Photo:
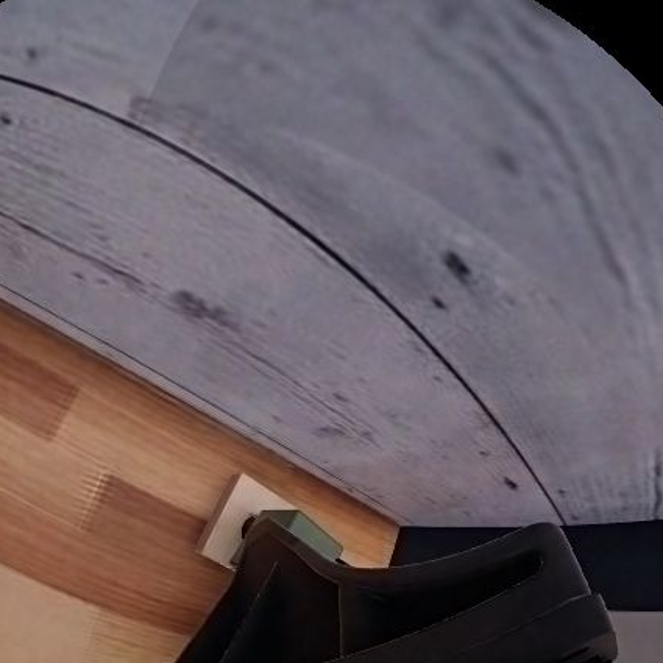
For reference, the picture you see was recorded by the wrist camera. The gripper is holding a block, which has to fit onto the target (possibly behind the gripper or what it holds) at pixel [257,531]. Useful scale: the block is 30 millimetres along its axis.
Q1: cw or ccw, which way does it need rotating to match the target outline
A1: ccw
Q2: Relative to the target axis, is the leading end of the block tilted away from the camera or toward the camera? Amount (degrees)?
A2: 0 degrees
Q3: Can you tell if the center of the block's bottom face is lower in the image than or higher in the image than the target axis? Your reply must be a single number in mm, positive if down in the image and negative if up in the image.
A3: +8.8
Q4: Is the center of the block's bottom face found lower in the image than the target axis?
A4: yes
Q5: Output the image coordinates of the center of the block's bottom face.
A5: (268, 552)
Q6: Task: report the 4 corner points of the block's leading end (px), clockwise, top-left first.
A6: (261, 508), (304, 543), (274, 595), (226, 563)
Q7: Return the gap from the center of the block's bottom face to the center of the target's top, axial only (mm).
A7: 15.0
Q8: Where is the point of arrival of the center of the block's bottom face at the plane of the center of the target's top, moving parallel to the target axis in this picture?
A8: (252, 549)
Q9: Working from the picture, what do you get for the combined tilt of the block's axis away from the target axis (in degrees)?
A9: 1
